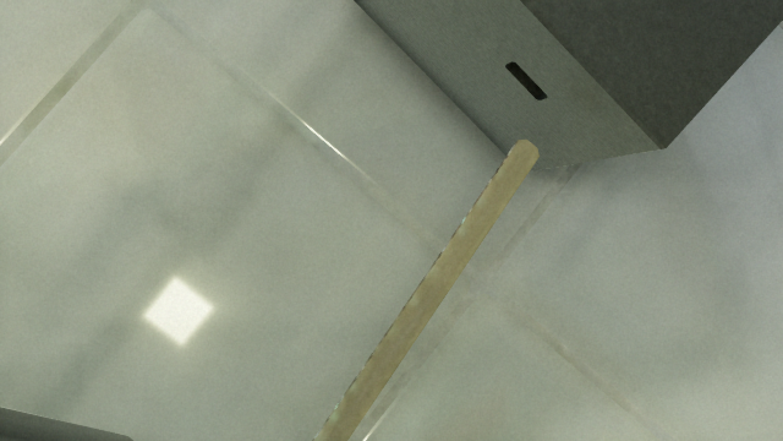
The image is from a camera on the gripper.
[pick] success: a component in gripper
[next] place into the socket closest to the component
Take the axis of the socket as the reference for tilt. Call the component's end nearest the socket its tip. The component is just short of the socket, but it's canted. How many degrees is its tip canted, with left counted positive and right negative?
+8°

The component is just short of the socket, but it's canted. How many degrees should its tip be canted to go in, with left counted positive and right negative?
-8°

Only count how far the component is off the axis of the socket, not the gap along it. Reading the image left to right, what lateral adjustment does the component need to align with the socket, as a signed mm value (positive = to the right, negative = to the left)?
-9.4 mm
